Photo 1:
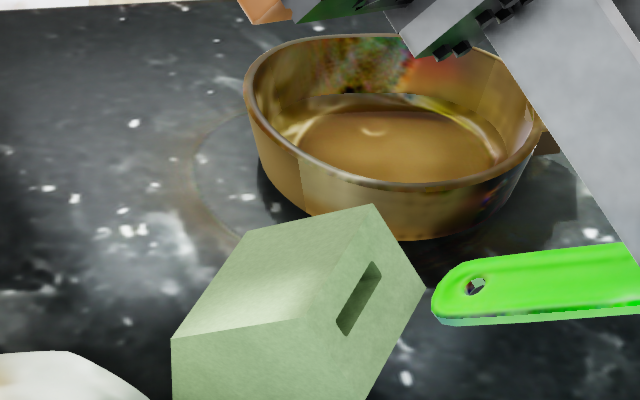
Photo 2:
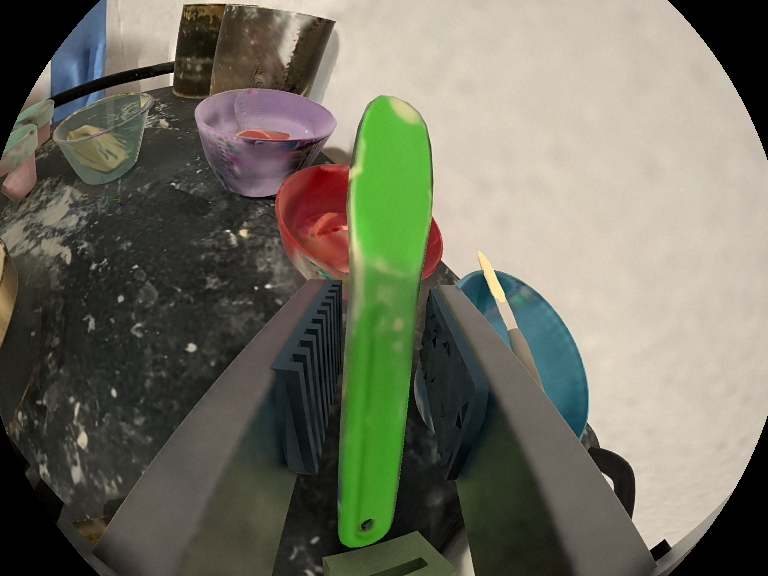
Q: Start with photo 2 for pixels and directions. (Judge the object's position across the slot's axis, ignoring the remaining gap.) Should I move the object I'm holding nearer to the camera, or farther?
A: I should move it nearer.
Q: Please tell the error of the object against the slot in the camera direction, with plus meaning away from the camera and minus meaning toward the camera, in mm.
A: +2.9 mm
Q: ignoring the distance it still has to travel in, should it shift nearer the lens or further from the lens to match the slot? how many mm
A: nearer the lens, 2.9 mm
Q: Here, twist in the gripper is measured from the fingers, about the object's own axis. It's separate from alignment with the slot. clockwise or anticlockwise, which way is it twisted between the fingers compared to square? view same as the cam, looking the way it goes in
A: anticlockwise
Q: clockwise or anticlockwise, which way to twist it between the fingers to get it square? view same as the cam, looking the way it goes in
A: clockwise
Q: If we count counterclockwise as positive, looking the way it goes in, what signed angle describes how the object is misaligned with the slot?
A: 5°
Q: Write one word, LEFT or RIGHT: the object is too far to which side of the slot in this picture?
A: LEFT
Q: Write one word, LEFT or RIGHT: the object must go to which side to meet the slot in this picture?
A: RIGHT
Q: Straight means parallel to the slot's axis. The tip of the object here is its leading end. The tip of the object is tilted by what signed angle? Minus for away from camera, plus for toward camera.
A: +3°
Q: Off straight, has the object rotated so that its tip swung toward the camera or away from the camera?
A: Toward the camera
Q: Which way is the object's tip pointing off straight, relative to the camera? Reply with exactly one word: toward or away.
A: toward
